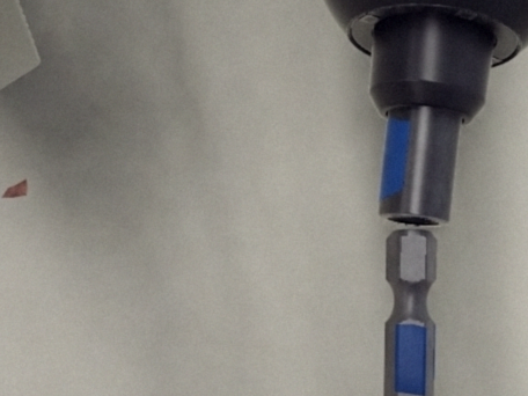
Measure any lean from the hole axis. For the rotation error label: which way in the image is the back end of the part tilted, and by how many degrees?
Right, 5°

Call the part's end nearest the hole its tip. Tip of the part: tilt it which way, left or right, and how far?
5° to the right
